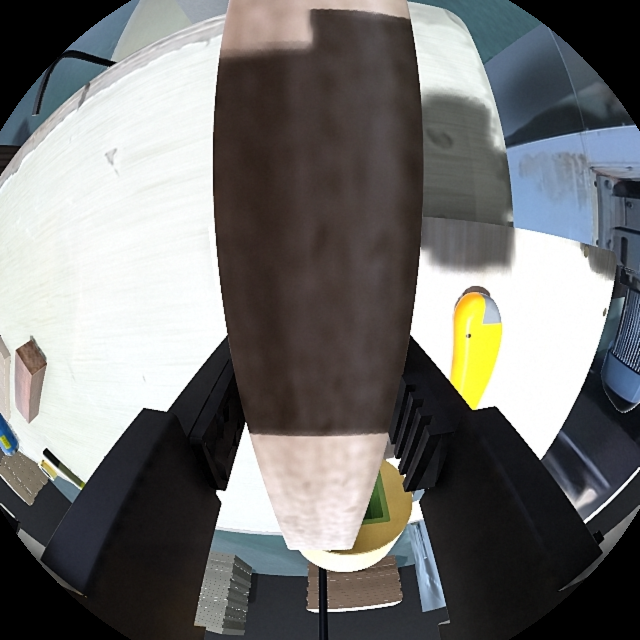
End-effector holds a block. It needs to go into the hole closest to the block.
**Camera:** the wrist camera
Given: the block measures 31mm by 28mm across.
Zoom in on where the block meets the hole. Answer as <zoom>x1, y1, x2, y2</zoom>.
<zoom>160, 320, 470, 630</zoom>
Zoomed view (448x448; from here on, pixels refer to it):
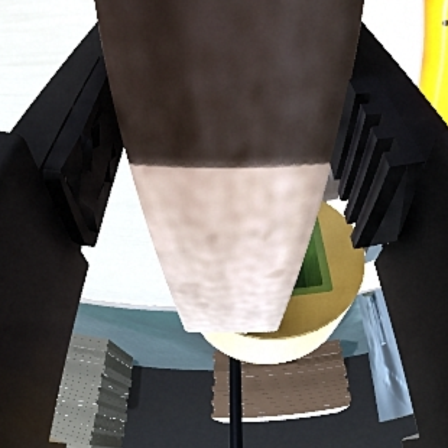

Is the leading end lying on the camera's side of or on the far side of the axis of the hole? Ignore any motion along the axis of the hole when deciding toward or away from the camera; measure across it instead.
camera's side

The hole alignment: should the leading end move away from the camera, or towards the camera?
away

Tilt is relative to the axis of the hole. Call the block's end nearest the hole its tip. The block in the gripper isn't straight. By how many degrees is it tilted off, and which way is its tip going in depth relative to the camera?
2°, tip away from the camera

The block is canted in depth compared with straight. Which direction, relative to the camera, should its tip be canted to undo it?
Toward the camera

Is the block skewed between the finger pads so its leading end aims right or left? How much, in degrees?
0 degrees

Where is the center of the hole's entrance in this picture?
[273, 255]

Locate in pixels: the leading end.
[231, 298]

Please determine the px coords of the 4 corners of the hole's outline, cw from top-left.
[229, 226], [310, 221], [323, 285], [229, 292]

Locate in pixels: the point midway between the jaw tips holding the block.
[229, 50]

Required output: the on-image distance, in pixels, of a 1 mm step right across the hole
2.4

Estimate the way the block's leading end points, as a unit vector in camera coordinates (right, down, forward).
[0.00, 0.92, 0.40]

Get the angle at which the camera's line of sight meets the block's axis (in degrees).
20

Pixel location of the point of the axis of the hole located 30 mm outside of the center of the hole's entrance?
[278, 217]

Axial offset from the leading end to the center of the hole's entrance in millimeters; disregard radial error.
9.5 mm

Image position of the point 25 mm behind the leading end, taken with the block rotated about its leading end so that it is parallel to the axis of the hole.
[229, 270]

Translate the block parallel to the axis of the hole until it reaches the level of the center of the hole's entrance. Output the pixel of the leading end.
[231, 307]

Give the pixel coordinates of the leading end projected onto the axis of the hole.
[275, 244]
